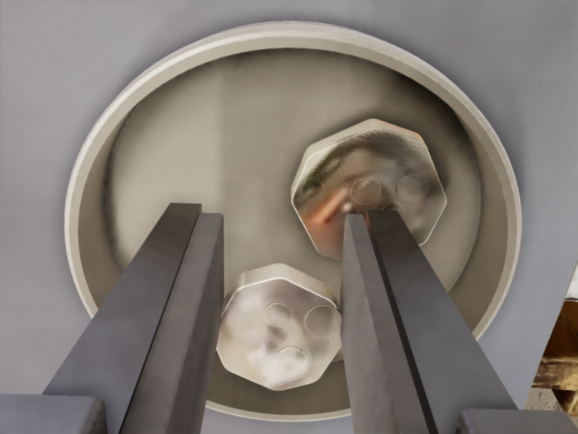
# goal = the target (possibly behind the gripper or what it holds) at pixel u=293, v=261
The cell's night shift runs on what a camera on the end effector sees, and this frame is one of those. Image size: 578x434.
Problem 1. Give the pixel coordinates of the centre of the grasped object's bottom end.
[278, 320]

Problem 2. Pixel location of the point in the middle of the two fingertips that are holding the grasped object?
[282, 262]

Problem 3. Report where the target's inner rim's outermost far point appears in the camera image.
[293, 415]

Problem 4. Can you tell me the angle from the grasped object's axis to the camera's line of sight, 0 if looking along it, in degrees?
32.7°

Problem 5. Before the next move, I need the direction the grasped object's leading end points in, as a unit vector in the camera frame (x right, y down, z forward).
[0.00, -0.39, 0.92]

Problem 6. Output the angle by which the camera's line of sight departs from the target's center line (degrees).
32.9°

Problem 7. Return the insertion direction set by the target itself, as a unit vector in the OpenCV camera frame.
[-0.01, -0.48, 0.88]

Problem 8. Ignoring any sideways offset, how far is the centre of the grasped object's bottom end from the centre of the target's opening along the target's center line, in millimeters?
10 mm

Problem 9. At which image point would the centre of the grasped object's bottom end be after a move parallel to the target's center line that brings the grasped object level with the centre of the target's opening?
[279, 278]

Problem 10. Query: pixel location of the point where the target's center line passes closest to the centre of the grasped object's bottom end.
[294, 302]

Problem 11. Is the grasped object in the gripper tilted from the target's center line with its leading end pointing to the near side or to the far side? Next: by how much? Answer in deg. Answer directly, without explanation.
far side, 5.7°

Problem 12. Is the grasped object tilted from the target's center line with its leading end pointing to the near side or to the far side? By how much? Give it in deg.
far side, 5.7°

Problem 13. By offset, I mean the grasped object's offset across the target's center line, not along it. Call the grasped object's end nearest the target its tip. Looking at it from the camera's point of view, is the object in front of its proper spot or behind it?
behind

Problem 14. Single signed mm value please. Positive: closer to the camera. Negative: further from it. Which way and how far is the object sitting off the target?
-3

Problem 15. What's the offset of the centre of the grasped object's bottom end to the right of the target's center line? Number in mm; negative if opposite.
-2

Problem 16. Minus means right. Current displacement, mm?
2 mm
